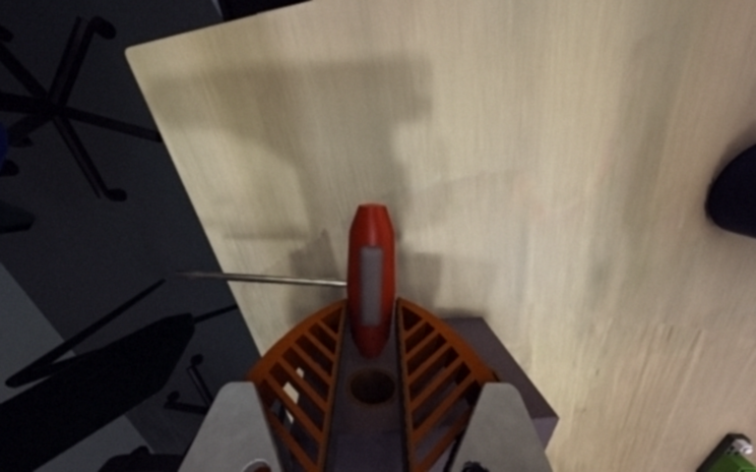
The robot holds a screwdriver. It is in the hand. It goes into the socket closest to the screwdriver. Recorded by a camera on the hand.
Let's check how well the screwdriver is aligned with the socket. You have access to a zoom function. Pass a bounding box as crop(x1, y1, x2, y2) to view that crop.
crop(280, 160, 530, 410)
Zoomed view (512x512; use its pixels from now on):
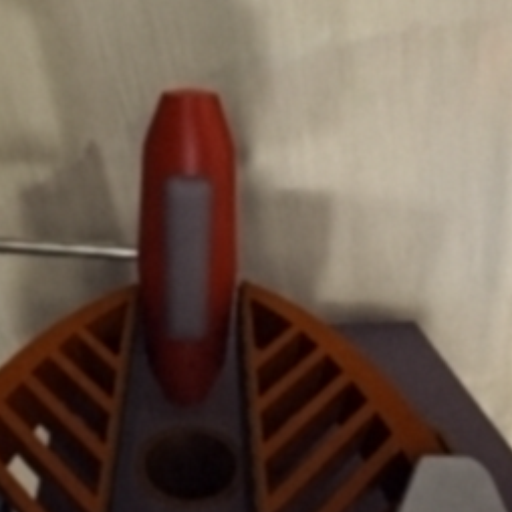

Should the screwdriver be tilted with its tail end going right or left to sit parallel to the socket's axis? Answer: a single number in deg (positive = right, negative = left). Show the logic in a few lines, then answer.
Leading end at (185, 396)
50 mm back along its center line: (188, 233)
If it were straight, that would be at (191, 235)
The difference has a component of 3.2 px left
At about 4.19 px/mm, that's 3.2 / 4.19 = 0.8 mm
Its tail end leans asin(0.8 / 50) = 1° that way, so its leading end points right
Answer: 1

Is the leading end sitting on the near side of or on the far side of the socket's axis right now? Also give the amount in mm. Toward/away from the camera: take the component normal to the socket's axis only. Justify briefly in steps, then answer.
Leading end at (185, 396), socket at (190, 463)
Gap along the axis ≈ 14.0 mm
Pushed straight in, it lands at (184, 434)
Its miss has a component of 28.9 px to the far side
Scale that way ≈ 3.35 px/mm
Offset = 28.9 / 3.35 = 8.6 mm
Answer: Far side, 8.6 mm

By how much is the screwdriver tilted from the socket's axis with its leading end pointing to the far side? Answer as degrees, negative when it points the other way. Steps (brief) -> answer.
If it were straight, the screwdriver would be seen about 43° from end-on
It's seen about 44° from end-on
Its tail end leans 44 - 43 = 1° to the far side, so its leading end points to the near side
Answer: -1
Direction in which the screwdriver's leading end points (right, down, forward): [-0.02, 0.95, 0.32]
